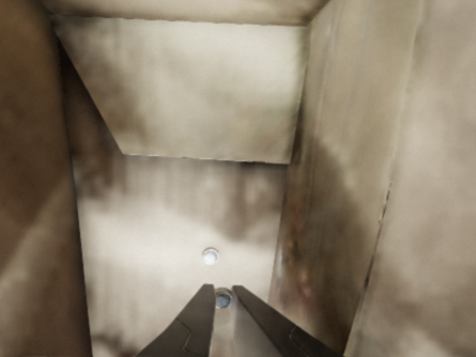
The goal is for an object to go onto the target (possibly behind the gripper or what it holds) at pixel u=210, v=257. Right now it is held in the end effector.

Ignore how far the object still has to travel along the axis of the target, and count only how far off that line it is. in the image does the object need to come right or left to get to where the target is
left
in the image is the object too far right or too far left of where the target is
too far right
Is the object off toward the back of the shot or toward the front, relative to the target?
Toward the back
